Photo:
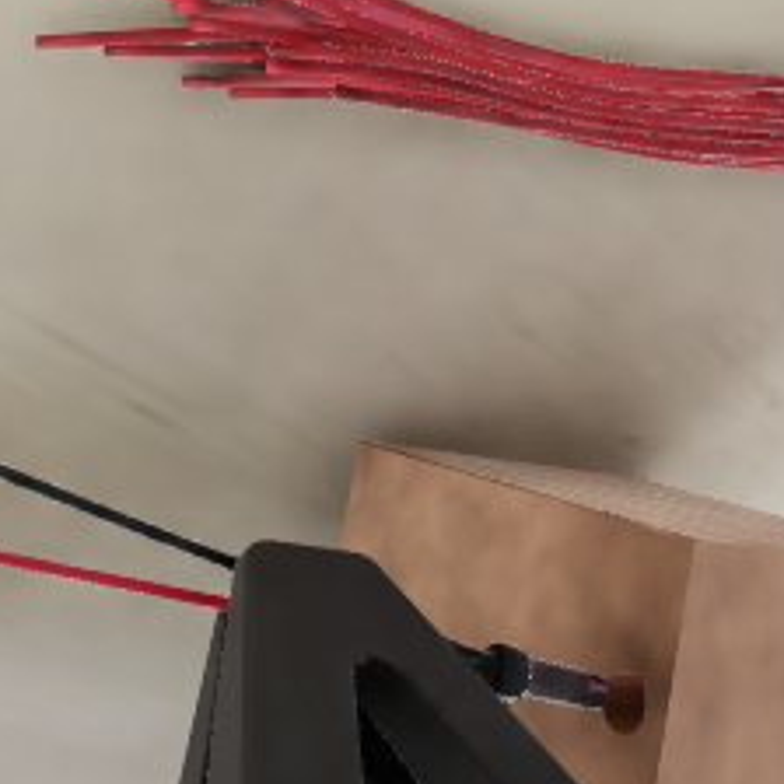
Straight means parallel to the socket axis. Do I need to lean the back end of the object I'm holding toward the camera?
Yes.
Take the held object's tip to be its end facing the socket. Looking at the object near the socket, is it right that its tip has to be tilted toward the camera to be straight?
No
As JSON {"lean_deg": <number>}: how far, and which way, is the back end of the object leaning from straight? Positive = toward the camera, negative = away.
{"lean_deg": -5.8}
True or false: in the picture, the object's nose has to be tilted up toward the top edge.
True
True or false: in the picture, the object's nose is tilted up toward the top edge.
False
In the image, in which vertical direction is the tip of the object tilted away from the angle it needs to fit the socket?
Down
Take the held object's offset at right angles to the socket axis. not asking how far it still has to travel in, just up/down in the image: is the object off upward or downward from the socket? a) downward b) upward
b
